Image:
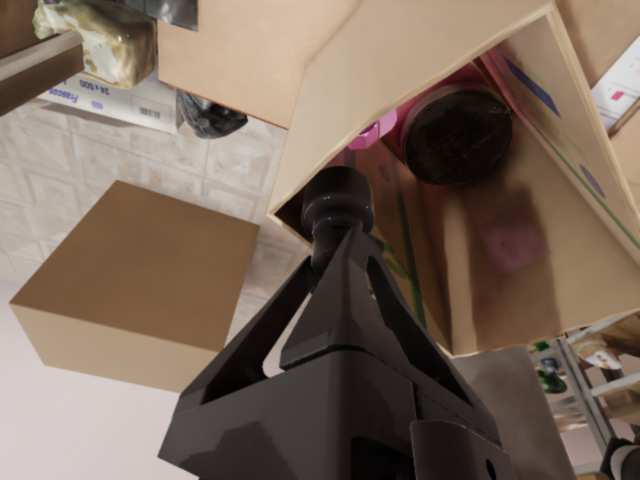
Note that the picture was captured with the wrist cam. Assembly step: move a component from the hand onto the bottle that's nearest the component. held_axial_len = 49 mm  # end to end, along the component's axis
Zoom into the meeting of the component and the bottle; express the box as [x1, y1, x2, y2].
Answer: [230, 60, 450, 280]
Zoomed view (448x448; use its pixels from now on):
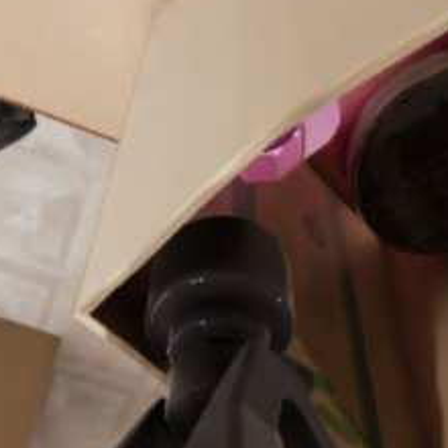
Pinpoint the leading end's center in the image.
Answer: (221,274)
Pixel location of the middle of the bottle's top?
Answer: (261,147)
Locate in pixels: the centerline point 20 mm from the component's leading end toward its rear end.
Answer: (219,326)
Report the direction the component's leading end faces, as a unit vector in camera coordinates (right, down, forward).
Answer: [0.06, -0.71, 0.70]
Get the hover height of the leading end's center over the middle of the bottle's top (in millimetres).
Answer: 65.5
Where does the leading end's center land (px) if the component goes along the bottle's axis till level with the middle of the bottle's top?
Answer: (229,151)
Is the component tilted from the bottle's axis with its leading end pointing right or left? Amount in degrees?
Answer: 1° left
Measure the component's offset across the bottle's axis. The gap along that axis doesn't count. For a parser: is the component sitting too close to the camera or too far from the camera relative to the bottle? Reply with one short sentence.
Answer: It is too far from the camera.
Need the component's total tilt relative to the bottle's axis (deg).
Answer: 1
